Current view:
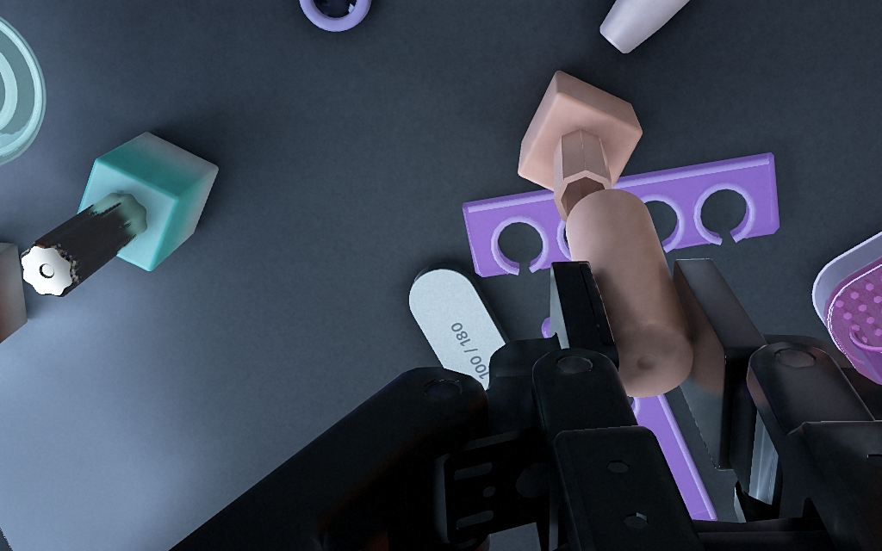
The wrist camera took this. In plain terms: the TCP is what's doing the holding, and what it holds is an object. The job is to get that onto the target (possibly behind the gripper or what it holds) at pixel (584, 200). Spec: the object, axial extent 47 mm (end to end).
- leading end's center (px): (608, 226)
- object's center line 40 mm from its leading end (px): (640, 338)
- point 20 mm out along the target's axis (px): (588, 227)

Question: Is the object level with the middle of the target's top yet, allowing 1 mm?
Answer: no
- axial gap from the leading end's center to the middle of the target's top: 14 mm
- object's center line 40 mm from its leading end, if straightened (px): (621, 299)
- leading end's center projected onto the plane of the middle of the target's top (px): (604, 207)
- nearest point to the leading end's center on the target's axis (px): (586, 218)

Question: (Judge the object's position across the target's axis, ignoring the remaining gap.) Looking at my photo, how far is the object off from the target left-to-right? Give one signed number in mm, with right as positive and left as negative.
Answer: +4 mm

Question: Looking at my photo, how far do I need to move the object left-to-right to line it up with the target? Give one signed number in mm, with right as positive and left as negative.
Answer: -4 mm

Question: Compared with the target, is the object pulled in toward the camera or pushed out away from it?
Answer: Pushed out

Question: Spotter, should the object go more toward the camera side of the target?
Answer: Yes

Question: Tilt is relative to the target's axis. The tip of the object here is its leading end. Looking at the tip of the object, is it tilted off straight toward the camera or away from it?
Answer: Toward

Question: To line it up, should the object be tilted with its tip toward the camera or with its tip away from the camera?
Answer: Tilt it 12° with its tip away from the camera.

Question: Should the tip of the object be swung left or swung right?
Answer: It should be swung right.
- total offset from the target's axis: 5 mm
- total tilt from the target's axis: 12°
